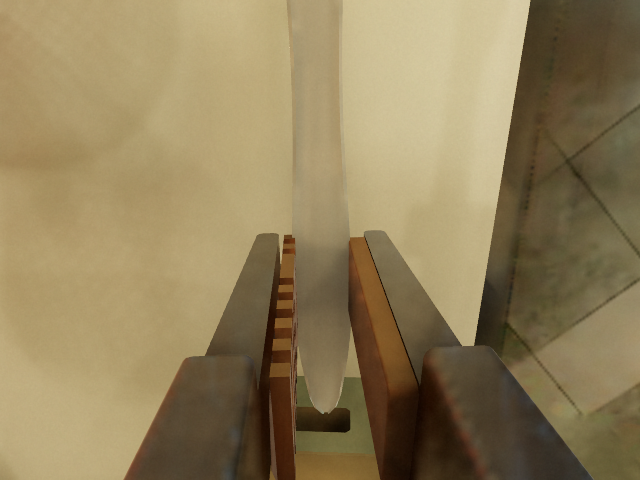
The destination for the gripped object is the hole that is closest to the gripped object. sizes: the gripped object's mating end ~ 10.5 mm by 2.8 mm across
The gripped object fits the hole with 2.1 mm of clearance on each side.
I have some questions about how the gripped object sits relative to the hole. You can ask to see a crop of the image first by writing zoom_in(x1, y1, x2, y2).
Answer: zoom_in(180, 200, 460, 480)
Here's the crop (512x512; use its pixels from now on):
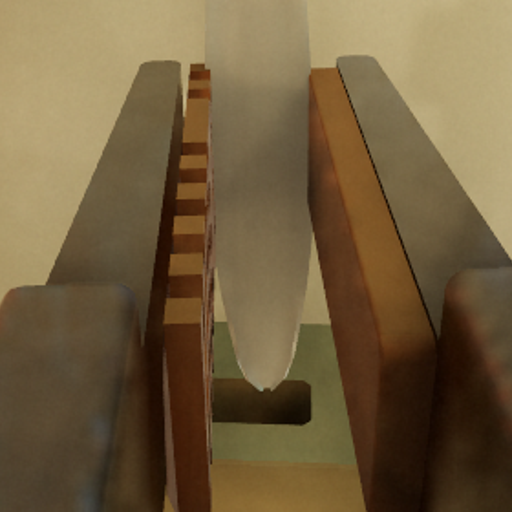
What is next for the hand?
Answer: Tilt the gripped object's tail end 5° to the near side, pivoting on its leading end. Turn it 8° clockwise, as seen from its tail end. Move the gripped object 1.7 mm left and 4.5 mm to the far side. Then push it straight in.
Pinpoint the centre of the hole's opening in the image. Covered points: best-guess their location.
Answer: (252, 400)
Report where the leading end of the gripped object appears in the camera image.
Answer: (265, 382)
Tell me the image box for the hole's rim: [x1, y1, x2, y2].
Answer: [189, 377, 311, 425]
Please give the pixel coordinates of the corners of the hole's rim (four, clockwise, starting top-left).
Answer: (197, 377), (311, 380), (311, 425), (189, 421)
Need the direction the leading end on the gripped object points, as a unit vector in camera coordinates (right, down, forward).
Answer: [0.03, 0.95, 0.30]
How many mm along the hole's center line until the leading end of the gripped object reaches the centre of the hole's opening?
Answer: 7.4 mm
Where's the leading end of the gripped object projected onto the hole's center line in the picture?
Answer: (250, 354)
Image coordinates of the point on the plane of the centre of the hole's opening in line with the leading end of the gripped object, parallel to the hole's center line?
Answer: (267, 430)
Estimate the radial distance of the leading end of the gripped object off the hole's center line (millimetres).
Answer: 4.8
